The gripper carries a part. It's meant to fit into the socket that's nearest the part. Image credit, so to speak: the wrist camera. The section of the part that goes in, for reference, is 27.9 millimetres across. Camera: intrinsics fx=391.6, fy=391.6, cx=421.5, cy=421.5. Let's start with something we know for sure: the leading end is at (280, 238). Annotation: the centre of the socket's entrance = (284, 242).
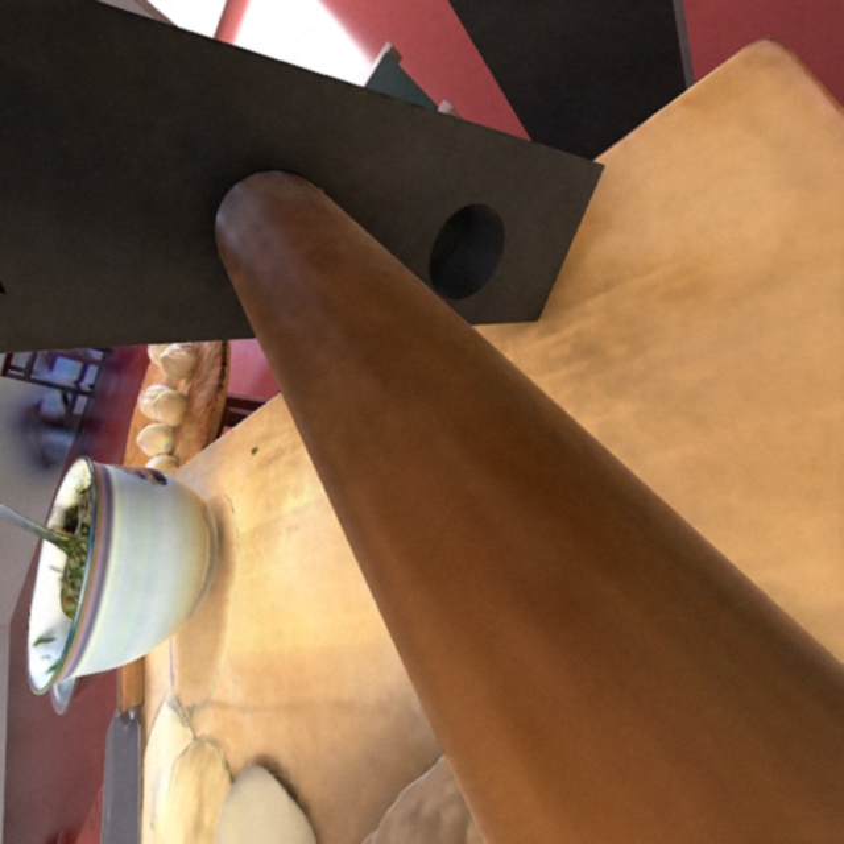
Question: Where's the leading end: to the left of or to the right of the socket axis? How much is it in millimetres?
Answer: Left, 1.3 mm
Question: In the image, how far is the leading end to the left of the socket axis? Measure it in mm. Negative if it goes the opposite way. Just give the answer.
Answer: 1.3
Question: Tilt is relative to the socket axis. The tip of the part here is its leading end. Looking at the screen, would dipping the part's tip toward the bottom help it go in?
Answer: Yes
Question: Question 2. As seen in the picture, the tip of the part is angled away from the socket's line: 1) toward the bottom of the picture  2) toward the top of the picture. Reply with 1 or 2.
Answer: 2
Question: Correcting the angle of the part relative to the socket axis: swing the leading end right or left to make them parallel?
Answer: Left
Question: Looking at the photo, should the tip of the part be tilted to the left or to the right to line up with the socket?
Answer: To the left.
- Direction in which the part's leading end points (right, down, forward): [-0.49, -0.65, 0.58]
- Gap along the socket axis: 3.3 mm
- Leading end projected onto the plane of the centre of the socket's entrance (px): (276, 233)
